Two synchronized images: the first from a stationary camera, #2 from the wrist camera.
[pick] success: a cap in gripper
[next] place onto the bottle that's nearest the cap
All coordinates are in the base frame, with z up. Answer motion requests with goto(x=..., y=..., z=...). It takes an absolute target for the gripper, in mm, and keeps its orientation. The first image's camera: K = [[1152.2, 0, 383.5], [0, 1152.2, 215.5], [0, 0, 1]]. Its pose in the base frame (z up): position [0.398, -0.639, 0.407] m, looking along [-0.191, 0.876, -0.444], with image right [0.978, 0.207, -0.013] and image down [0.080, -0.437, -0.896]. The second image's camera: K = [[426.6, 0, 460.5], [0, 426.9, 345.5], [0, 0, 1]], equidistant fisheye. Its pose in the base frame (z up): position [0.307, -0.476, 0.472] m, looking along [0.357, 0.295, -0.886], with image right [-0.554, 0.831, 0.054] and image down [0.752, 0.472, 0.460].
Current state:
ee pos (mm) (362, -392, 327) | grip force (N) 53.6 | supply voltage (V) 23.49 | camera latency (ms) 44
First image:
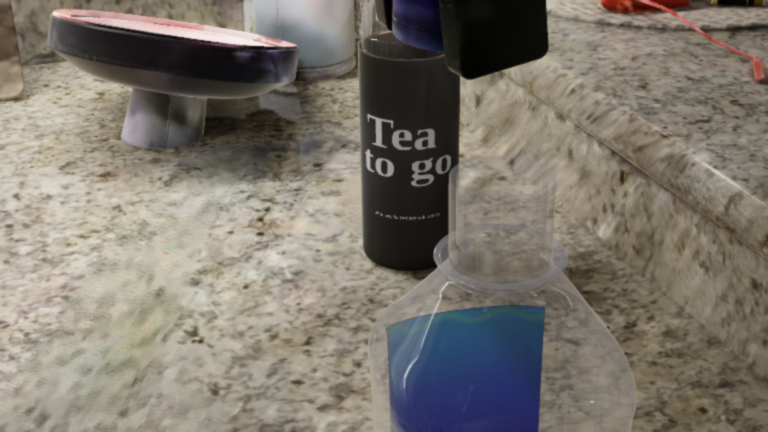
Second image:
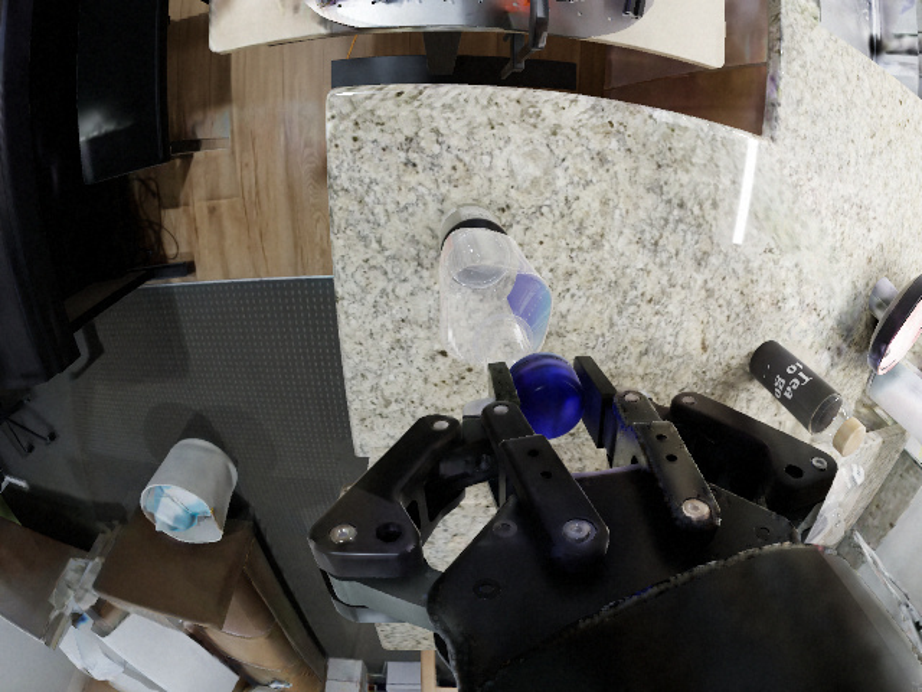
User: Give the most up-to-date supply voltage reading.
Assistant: 23.49 V
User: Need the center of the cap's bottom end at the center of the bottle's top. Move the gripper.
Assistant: goto(x=373, y=-393, z=293)
